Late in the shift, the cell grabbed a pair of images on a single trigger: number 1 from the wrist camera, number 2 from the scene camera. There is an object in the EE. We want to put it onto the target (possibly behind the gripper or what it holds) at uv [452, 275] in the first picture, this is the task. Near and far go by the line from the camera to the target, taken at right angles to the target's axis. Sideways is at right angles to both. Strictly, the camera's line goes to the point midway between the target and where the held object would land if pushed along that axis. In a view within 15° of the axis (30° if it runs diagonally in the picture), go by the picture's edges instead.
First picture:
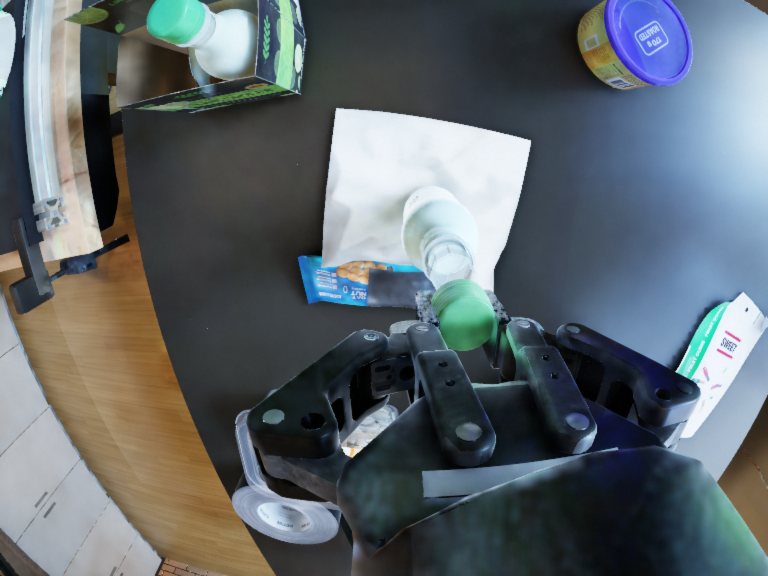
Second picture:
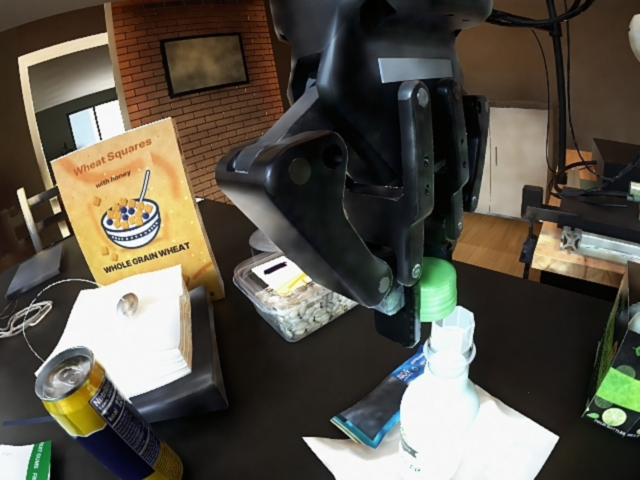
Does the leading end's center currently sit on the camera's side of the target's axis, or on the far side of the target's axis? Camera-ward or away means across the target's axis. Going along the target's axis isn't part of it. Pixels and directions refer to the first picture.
far side

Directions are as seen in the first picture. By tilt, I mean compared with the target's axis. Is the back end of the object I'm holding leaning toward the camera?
No.
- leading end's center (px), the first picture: [459, 306]
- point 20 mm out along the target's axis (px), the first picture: [458, 292]
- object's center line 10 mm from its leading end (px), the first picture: [463, 316]
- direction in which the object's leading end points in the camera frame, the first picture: [0.01, -0.40, 0.92]
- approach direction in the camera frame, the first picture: [0.07, -0.37, 0.93]
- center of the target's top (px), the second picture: [453, 318]
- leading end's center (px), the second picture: [428, 302]
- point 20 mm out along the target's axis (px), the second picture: [456, 282]
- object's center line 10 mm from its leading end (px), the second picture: [427, 285]
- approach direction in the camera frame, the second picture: [0.16, 0.90, 0.41]
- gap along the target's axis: 6.2 mm
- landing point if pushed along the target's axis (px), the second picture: [427, 313]
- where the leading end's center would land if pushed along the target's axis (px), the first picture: [457, 300]
